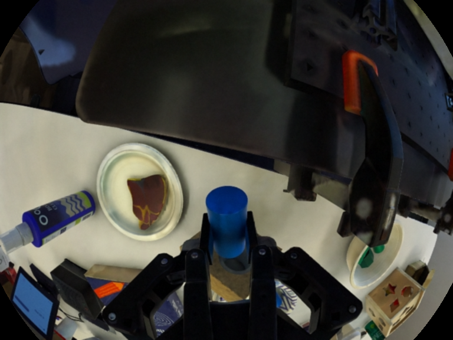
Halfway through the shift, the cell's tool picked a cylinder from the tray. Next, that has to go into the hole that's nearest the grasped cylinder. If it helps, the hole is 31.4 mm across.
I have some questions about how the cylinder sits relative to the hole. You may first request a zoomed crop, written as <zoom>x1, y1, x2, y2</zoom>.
<zoom>160, 170, 280, 290</zoom>
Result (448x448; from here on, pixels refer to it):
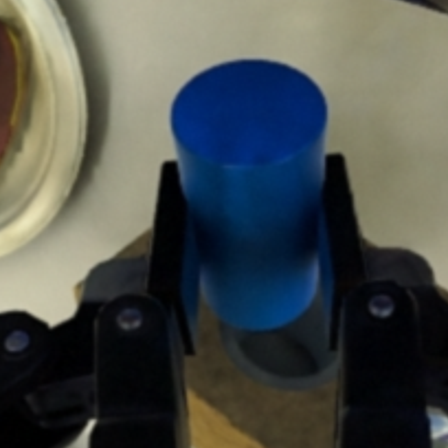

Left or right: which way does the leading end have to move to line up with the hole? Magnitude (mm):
11.3 mm right

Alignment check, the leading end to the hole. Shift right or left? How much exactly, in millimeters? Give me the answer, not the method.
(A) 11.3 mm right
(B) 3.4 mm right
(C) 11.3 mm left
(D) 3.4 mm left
A

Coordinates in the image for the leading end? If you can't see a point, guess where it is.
[259, 280]

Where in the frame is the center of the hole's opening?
[290, 326]

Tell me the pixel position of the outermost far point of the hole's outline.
[302, 281]

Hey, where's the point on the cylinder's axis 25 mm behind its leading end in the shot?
[254, 222]

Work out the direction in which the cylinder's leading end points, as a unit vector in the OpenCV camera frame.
[0.05, 0.83, 0.56]

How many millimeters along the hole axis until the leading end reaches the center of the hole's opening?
20.7 mm

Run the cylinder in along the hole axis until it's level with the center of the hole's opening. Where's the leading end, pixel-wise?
[249, 318]

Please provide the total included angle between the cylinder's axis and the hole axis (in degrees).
9
